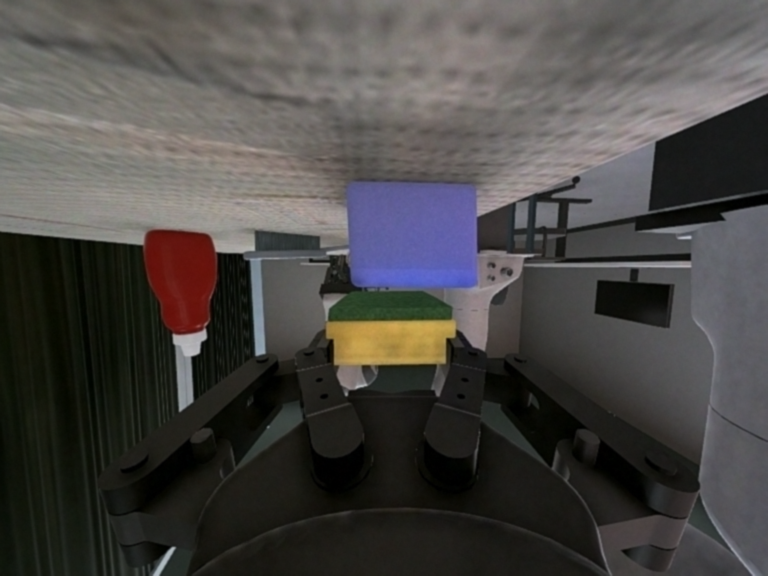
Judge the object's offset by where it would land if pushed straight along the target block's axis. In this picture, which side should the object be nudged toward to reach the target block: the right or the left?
It should be nudged toward the right.

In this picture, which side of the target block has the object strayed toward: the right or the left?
It has strayed toward the left.
